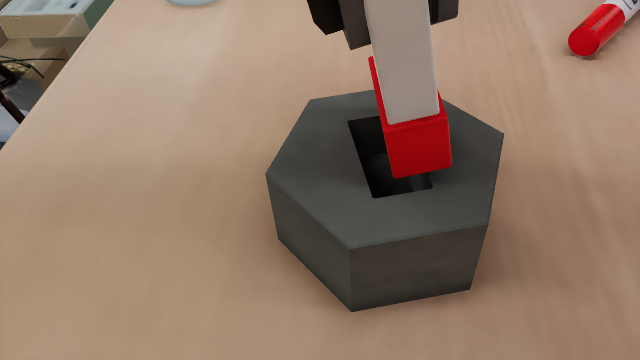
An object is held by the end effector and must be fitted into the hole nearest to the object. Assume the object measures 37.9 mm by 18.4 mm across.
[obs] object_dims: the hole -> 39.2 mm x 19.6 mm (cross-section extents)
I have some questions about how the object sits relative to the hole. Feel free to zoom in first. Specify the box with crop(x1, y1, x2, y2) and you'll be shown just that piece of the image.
crop(290, 0, 580, 290)
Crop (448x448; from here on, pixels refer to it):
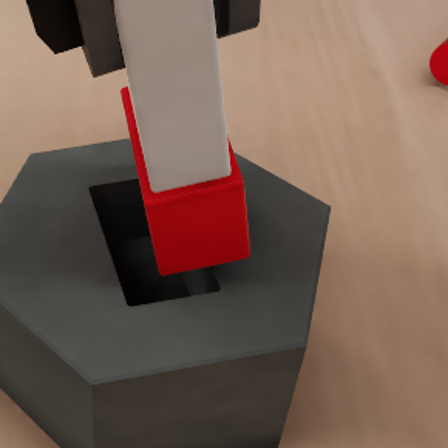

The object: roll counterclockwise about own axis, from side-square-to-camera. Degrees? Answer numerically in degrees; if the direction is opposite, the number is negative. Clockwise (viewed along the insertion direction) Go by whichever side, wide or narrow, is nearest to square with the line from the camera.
4

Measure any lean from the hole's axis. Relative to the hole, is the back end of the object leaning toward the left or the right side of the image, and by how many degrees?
Toward the left side, 10 degrees

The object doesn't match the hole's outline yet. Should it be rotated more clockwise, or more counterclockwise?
It should be rotated more counterclockwise.

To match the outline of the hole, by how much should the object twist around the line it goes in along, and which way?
Anticlockwise, 7°.

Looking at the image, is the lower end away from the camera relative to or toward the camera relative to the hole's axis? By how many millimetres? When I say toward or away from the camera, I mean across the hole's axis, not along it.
Away, 4 mm

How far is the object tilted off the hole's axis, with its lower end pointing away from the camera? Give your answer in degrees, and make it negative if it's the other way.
3

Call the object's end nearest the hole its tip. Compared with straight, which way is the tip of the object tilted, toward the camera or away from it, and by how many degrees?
Away from the camera, 3°

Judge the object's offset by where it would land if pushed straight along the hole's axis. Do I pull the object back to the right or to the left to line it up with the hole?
left
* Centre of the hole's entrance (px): x=149, y=234
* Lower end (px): x=188, y=205
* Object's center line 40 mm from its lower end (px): x=162, y=47
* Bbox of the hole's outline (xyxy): [87, 173, 221, 307]
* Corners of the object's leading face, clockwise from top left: x=135, y=160, x=213, y=142, x=251, y=259, x=160, y=278
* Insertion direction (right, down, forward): [0.06, 0.69, 0.72]
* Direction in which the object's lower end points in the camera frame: [0.25, 0.65, 0.72]
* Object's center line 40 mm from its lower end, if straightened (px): x=204, y=37
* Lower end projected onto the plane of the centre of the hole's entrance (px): x=186, y=225
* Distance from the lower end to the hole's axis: 9 mm
